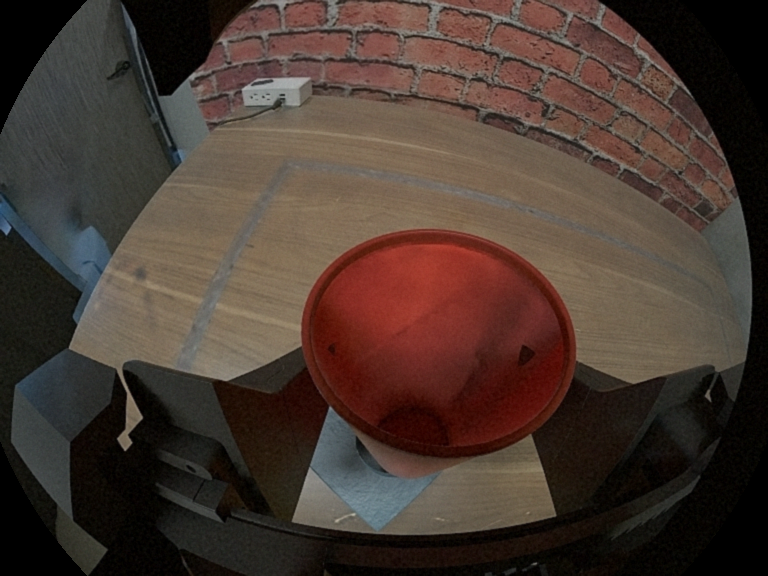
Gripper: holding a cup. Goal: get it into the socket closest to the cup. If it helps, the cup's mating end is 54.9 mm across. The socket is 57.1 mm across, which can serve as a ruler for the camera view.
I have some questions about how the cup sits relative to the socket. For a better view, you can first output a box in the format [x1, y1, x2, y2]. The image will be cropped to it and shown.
[240, 160, 650, 570]
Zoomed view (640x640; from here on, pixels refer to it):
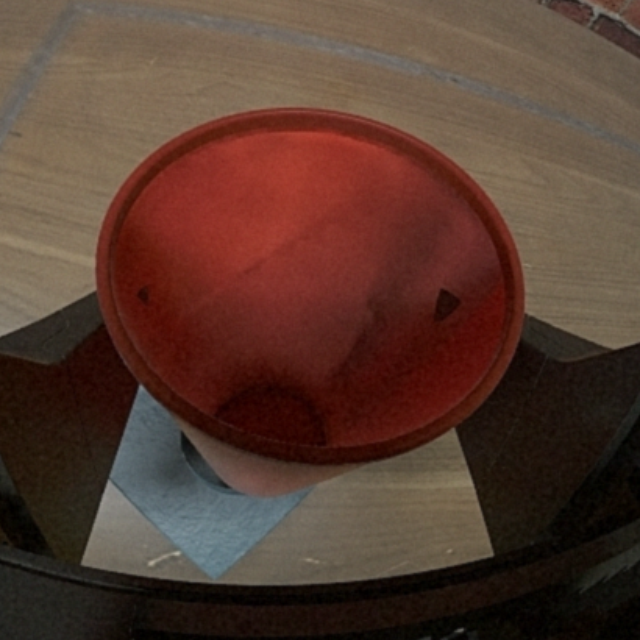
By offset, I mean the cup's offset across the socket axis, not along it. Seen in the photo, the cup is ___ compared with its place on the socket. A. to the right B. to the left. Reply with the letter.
A
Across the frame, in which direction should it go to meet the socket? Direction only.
left
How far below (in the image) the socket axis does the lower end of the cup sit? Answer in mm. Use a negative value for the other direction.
0.9
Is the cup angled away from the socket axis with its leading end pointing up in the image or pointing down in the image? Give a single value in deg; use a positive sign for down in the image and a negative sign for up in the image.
16
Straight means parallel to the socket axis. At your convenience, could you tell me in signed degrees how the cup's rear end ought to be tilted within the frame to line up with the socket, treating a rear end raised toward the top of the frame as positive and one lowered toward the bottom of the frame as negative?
-16°
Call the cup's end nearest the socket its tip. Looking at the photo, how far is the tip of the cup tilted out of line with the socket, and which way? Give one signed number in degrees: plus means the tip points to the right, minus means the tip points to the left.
6°
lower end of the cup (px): [266, 440]
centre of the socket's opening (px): [241, 438]
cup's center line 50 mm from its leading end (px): [277, 405]
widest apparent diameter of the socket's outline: 120 px
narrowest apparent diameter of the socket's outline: 114 px
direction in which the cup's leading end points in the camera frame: [0.01, 0.71, 0.71]
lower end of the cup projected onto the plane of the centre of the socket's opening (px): [257, 439]
